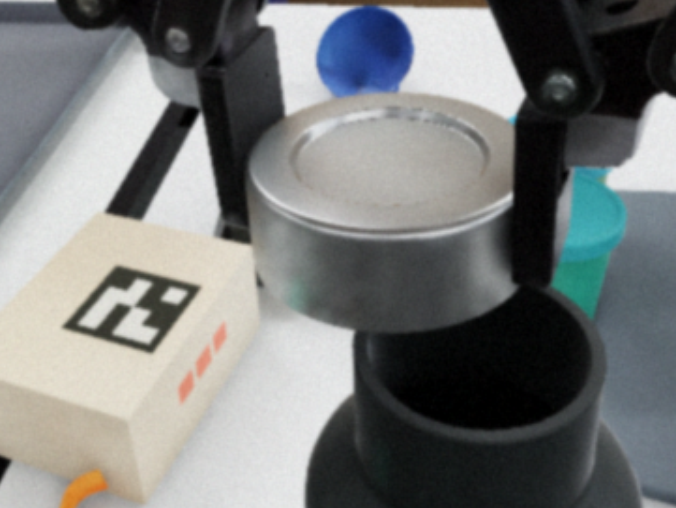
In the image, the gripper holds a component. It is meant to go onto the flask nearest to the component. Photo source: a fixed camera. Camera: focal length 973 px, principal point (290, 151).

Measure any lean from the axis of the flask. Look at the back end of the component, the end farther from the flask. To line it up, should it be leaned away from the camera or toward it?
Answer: Toward it
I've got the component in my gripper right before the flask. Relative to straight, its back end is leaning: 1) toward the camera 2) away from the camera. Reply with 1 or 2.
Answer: 2
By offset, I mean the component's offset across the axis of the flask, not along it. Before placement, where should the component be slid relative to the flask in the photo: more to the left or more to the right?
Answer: It should be slid more to the right.
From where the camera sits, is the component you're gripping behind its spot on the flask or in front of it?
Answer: Behind
